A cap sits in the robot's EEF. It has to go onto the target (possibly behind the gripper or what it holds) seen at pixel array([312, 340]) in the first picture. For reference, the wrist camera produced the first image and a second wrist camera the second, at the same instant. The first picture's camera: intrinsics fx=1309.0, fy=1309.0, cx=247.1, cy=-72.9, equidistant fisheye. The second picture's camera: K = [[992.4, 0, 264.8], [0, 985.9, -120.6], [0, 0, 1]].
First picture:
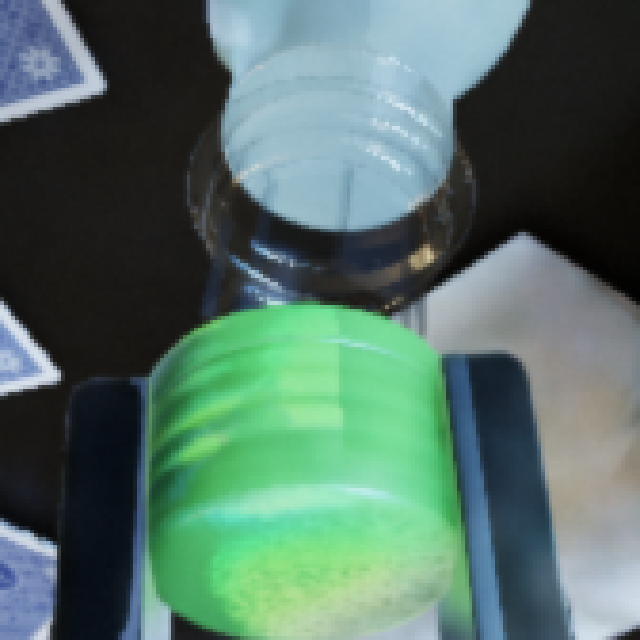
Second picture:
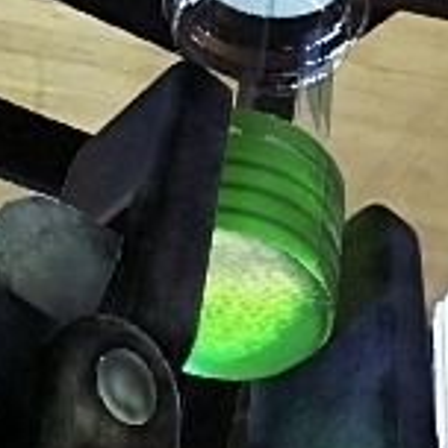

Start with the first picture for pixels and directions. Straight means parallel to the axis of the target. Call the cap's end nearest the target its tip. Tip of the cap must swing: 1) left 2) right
2

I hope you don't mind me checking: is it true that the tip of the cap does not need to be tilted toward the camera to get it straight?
Yes

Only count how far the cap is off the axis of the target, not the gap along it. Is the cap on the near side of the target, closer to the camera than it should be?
Yes

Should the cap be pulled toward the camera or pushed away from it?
pushed

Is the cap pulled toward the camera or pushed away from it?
pulled
